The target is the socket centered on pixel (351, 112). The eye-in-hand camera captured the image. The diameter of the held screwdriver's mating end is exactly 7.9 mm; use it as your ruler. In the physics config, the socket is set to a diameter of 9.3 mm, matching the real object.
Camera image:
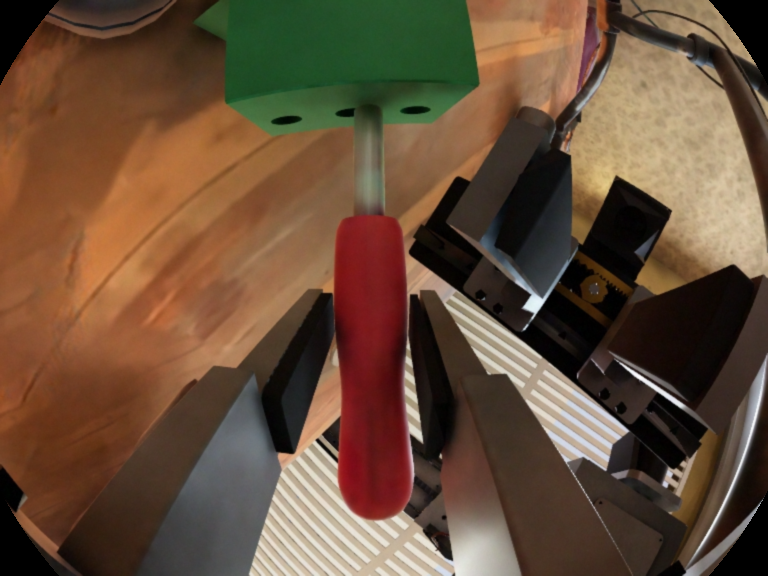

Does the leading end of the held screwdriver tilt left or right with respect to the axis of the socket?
Right

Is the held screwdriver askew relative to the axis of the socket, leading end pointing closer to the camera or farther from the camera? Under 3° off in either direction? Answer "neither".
Farther

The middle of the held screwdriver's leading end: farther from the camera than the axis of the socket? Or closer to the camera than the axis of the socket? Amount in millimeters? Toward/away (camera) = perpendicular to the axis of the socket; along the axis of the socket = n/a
Closer, 7.1 mm

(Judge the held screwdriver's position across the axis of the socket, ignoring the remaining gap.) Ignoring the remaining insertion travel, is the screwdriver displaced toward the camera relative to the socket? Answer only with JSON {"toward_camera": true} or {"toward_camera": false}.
{"toward_camera": true}
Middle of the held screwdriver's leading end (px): [368, 111]
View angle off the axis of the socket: 74.1°
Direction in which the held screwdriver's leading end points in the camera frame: [-0.02, -1.00, -0.03]
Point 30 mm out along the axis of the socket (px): [358, 211]
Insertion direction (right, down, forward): [-0.07, -0.95, -0.31]
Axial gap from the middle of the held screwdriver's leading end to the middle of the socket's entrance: 1.9 mm
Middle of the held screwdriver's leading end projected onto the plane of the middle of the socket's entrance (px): [368, 104]
